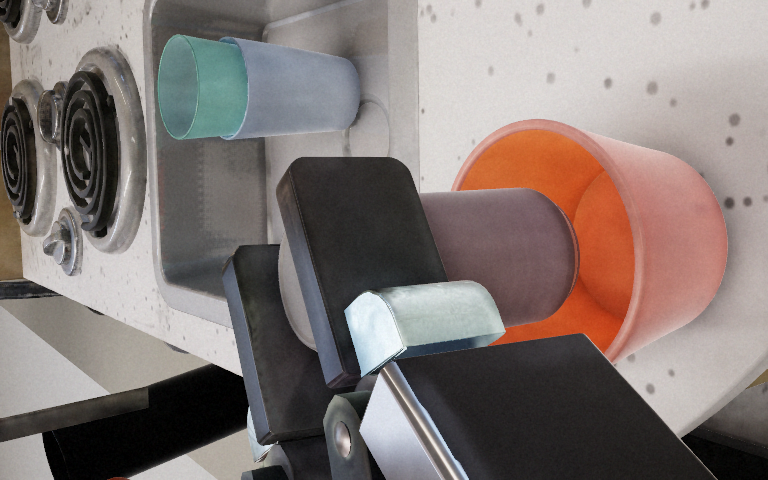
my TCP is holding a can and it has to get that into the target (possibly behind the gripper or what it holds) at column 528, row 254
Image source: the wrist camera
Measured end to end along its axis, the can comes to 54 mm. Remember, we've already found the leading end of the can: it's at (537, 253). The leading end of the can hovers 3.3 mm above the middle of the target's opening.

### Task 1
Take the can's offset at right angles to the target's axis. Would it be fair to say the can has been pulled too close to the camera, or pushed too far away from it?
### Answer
pulled

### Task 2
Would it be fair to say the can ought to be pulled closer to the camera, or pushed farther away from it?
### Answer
pushed

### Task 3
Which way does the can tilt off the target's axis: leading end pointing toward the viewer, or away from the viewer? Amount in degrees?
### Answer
3° toward

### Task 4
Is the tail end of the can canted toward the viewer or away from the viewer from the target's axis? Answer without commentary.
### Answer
Away

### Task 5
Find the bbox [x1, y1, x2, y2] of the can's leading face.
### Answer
[497, 194, 582, 313]

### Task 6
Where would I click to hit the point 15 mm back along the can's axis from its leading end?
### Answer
(482, 260)

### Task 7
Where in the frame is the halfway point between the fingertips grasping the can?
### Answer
(298, 211)

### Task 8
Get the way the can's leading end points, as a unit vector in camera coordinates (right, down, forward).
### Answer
[0.84, -0.08, 0.54]

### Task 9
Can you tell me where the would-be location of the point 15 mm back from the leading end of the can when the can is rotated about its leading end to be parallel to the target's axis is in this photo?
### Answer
(484, 259)

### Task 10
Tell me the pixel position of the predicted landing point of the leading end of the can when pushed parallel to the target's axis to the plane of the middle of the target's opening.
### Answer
(548, 252)
